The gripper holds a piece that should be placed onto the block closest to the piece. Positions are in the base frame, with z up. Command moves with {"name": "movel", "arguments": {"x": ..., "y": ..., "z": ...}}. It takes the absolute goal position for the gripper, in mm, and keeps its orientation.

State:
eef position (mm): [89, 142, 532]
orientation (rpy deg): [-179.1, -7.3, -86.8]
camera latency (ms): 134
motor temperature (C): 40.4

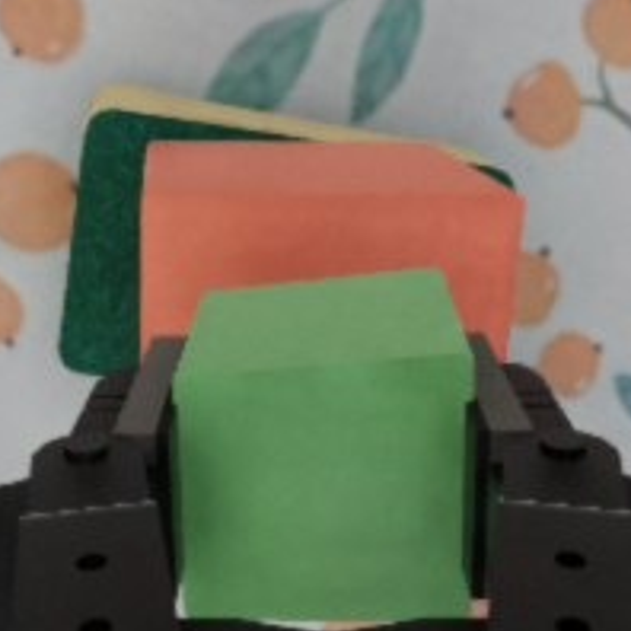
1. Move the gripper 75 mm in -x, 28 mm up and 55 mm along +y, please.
{"name": "movel", "arguments": {"x": 14, "y": 197, "z": 560}}
